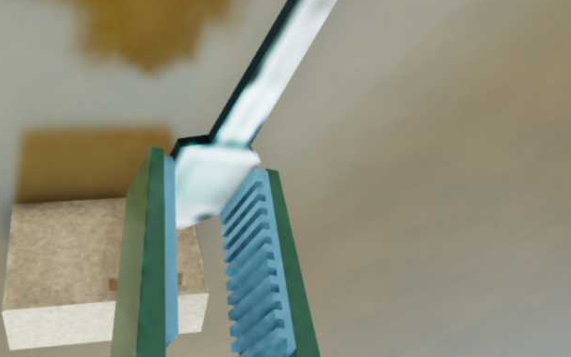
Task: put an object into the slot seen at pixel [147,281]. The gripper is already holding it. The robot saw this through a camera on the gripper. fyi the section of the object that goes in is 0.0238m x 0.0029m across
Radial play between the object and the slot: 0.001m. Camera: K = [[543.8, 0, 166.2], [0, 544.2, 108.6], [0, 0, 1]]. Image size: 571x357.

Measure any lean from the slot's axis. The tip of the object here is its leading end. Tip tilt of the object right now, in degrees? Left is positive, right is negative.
+14°
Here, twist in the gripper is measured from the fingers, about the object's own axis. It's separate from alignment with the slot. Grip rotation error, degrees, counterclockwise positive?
+8°
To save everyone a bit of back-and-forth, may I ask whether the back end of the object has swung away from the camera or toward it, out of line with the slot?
Toward
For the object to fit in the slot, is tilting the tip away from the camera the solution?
No
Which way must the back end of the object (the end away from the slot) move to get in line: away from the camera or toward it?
Away from the camera
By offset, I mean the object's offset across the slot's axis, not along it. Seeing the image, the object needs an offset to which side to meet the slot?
The left
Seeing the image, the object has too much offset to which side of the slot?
The right
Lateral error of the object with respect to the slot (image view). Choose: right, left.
Right
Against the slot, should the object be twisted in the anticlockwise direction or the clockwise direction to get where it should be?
clockwise
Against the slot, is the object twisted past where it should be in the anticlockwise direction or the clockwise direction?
anticlockwise
